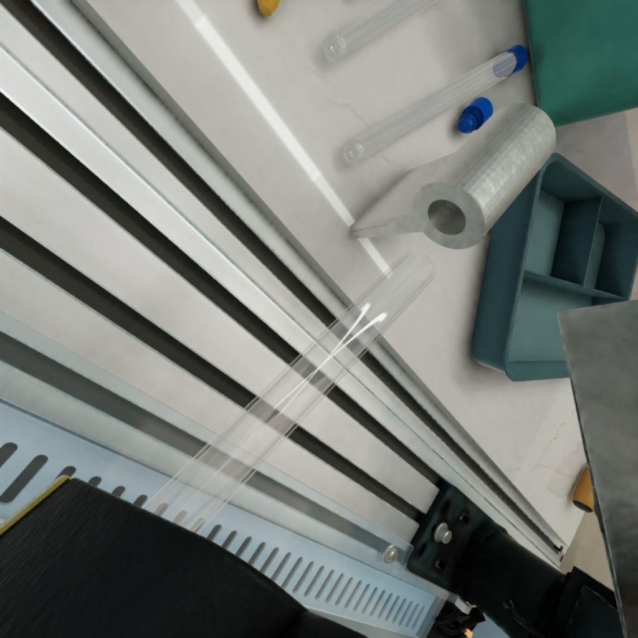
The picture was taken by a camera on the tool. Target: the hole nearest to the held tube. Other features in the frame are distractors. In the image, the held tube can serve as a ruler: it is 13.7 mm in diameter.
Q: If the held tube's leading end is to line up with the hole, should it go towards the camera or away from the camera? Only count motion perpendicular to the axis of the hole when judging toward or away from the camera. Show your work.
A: Leading end at (418, 266), hole at (446, 218)
Gap along the axis ≈ 25.8 mm
Pushed straight in, it lands at (457, 222)
Its miss has a component of 4.1 px towards the camera
Scale that way ≈ 2.0 px/mm
Offset = 4.1 / 2.0 = 2.0 mm
So: Away
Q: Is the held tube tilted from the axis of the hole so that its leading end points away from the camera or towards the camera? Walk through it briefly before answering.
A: Leading end at (418, 266)
50 mm back along its center line: (324, 362)
If it were straight, that would be at (325, 370)
The difference has a component of 4.3 px towards the camera
At about 0.71 px/mm, that's 4.3 / 0.71 = 6.1 mm
Its tail end leans asin(6.1 / 50) = 7° that way, so its leading end points away from the camera
So: Away
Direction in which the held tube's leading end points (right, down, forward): [0.67, -0.62, 0.41]
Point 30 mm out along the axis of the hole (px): (400, 268)
